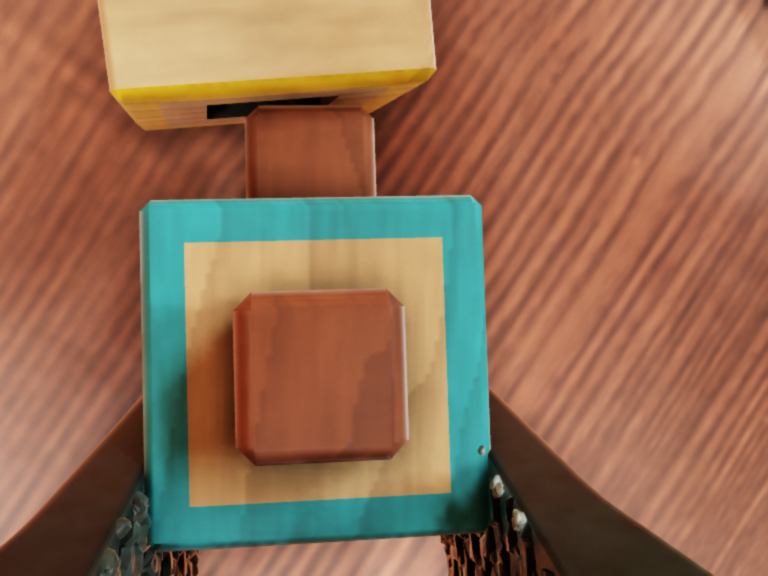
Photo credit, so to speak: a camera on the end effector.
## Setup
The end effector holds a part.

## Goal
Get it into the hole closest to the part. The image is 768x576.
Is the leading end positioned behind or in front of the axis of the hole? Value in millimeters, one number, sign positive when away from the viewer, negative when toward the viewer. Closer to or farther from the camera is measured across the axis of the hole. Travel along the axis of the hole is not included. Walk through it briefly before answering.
Leading end at [308, 118], hole at [269, 108]
Gap along the axis ≈ 1.7 mm
Pushed straight in, it lands at [307, 102]
Its miss has a component of 3.0 px toward the viewer
Scale that way ≈ 1.01 px/mm
Offset = 3.0 / 1.01 = 3.0 mm
Answer: -3.0
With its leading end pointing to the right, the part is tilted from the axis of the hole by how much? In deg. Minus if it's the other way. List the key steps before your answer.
Leading end at [308, 118]
30 mm back along its center line: [316, 389]
If it were straight, that would be at [336, 381]
The difference has a component of 21.4 px to the left
At about 8.91 px/mm, that's 21.4 / 8.91 = 2.4 mm
Its rear end leans asin(2.4 / 30) = 5° that way, so its leading end points to the right
Answer: 5
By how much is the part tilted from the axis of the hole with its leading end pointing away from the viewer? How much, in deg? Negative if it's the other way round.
9
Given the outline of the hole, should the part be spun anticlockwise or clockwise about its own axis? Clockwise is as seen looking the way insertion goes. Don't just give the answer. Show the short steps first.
Across its leading end, its midline runs from [247, 118] to [369, 117]
Matched to the hole, that would run from [247, 116] to [368, 119]
So it's rolled about 6° anticlockwise
Answer: clockwise
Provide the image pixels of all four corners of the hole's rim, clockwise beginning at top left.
[206, 105], [340, 95], [322, 111], [206, 119]
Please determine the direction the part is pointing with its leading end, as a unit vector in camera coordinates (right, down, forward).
[-0.03, -1.00, 0.04]
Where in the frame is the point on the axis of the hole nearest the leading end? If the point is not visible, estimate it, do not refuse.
[271, 123]
